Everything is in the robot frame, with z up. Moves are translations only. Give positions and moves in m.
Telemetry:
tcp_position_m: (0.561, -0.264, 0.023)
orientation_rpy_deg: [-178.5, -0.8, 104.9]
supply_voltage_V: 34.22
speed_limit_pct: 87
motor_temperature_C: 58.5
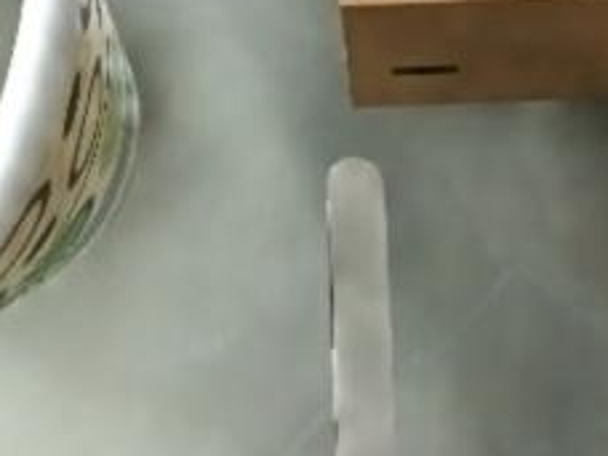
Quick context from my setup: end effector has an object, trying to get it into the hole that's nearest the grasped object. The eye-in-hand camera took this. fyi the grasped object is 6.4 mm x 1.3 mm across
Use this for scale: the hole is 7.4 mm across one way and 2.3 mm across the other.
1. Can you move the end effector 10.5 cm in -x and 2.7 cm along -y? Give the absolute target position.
(0.456, -0.291, 0.023)
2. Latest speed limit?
87%
